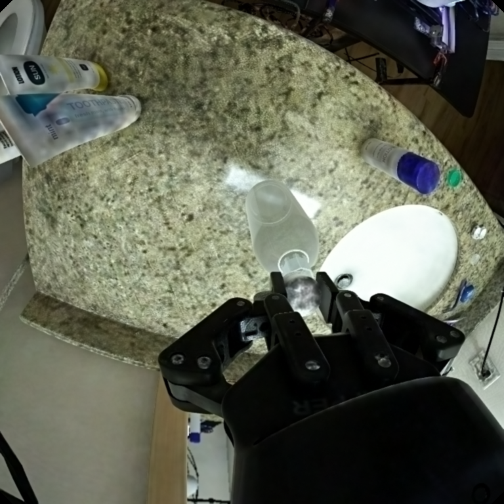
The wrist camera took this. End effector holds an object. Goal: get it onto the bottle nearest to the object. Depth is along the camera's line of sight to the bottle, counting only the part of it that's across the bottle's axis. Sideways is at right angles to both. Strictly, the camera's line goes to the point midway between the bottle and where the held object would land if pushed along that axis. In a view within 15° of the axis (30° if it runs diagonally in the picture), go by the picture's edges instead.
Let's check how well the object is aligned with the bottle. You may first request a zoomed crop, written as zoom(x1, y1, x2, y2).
zoom(230, 230, 330, 330)
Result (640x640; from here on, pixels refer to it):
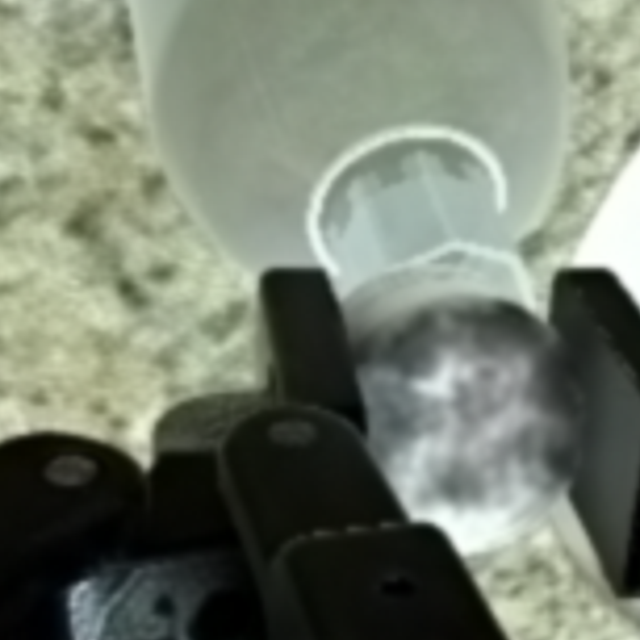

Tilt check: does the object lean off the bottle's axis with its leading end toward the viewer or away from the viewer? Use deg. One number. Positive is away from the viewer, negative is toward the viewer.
29
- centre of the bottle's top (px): [447, 315]
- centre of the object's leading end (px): [426, 383]
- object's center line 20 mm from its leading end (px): [459, 428]
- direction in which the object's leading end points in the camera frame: [0.01, -0.08, 1.00]
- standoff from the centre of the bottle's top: 11.3 mm
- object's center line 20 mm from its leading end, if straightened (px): [467, 507]
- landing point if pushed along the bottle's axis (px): [404, 322]
